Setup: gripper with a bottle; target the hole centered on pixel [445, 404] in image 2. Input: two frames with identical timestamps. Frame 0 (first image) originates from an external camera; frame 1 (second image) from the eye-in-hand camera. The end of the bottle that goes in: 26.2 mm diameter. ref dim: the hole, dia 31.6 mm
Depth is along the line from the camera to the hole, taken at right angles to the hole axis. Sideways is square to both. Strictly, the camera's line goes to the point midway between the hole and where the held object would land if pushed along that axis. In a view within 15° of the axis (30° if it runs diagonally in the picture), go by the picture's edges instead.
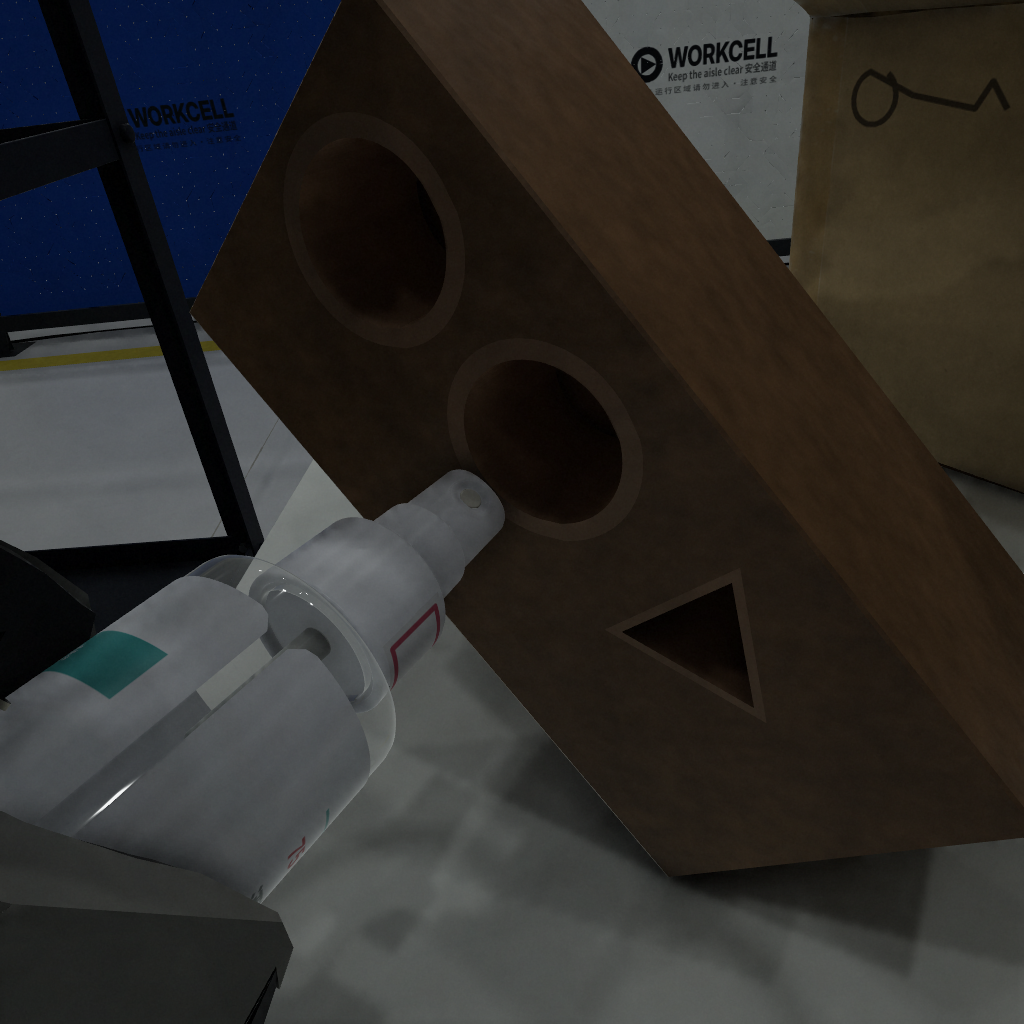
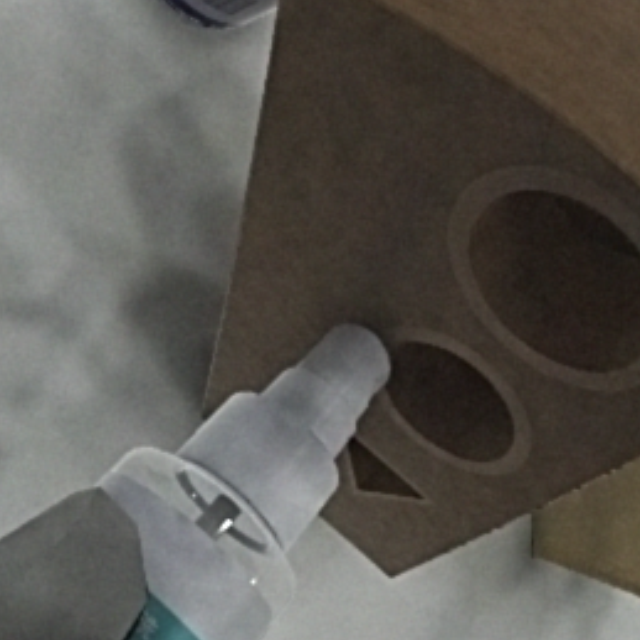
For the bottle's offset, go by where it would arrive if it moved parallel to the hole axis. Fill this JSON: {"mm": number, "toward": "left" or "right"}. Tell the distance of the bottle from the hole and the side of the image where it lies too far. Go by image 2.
{"mm": 19.5, "toward": "left"}
